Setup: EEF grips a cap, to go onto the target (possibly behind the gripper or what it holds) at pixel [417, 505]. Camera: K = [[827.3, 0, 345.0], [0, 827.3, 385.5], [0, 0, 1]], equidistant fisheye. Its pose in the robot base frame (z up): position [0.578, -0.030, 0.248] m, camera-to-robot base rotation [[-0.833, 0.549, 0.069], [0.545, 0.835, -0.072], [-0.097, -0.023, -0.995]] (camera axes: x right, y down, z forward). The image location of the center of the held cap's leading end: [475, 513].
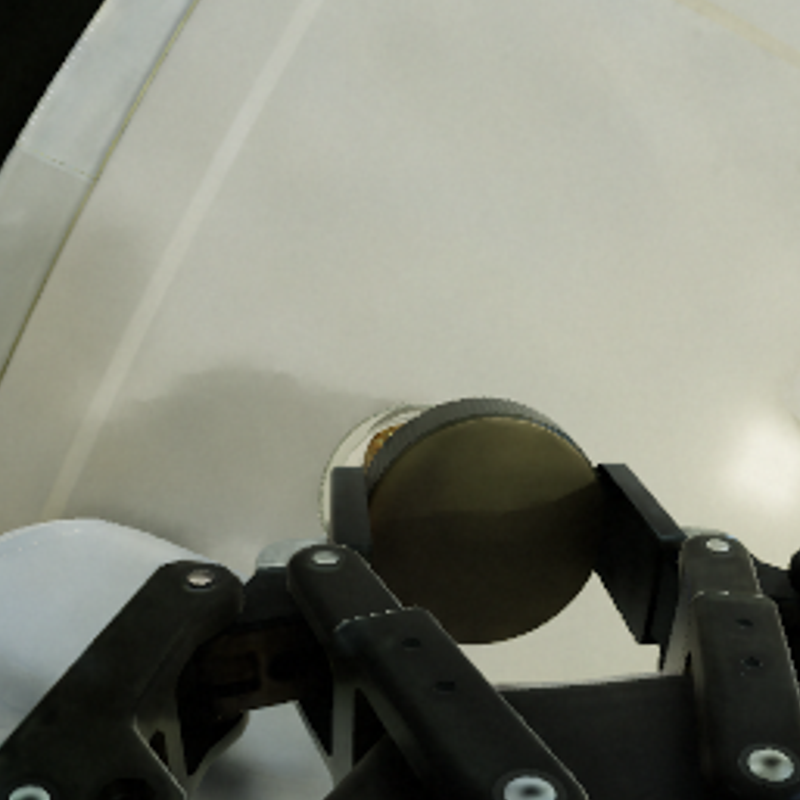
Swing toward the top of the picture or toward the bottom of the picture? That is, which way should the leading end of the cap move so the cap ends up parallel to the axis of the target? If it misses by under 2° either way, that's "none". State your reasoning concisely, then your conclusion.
Leading end at [475, 513]
10 mm back along its center line: [484, 531]
If it were straight, that would be at [478, 519]
The difference has a component of 12.1 px toward the bottom of the picture
At about 4.91 px/mm, that's 12.1 / 4.91 = 2.5 mm
Its rear end leans asin(2.5 / 10) = 14° that way, so its leading end points toward the top of the picture
Final answer: down

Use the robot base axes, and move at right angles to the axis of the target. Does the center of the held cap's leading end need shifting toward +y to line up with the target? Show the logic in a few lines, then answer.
Move to the right ≈ -12.5 mm, along [-0.84, 0.55, 0.00]
Move toward the bottom of the picture ≈ -0.2 mm, along [0.55, 0.84, 0.00]
y: -12.5 × 0.55 + -0.2 × 0.84 = -7.0 mm
Final answer: no

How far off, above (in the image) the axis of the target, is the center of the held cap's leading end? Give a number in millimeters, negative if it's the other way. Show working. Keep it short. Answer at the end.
Leading end at [475, 513], target at [417, 505]
Gap along the axis ≈ 12.6 mm
Pushed straight on, it lands at [472, 506]
Its miss has a component of 1.1 px toward the bottom of the picture
Scale that way ≈ 4.35 px/mm
Offset = 1.1 / 4.35 = 0.3 mm
Final answer: -0.3

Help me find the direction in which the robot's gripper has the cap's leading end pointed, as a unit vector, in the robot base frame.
[-0.02, -0.28, -0.96]

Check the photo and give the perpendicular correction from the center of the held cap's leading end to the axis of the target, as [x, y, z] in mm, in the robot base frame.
[10.3, -7.1, 0.0]

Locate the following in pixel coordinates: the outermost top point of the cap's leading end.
[482, 395]

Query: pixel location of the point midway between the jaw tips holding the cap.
[478, 503]

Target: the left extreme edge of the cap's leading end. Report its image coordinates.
[354, 519]

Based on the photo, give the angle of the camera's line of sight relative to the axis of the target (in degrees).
7

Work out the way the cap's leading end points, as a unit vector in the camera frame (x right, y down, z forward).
[-0.04, -0.22, 0.97]

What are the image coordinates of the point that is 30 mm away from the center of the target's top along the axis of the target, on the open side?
[415, 523]

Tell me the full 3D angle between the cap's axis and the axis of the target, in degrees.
16
